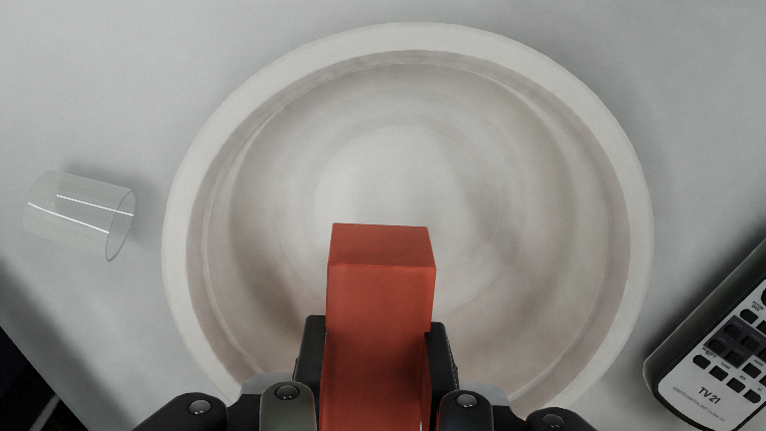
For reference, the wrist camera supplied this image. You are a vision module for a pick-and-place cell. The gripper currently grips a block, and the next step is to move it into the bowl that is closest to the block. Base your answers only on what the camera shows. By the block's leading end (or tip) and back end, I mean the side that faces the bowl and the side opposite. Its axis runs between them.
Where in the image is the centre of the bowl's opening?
[410, 275]
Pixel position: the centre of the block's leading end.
[374, 310]
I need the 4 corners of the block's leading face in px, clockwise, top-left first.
[332, 221], [428, 226], [412, 390], [325, 386]
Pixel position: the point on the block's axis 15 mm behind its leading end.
[375, 335]
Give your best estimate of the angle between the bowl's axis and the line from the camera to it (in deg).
28
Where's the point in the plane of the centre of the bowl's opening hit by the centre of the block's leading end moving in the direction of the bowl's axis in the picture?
[374, 308]
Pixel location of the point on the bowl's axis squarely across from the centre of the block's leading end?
[411, 276]
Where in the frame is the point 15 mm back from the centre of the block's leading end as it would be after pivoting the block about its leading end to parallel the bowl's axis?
[375, 335]
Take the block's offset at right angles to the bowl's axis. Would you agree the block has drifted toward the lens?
No
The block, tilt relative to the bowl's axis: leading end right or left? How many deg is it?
1° right
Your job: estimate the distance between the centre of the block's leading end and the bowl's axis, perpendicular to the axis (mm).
17
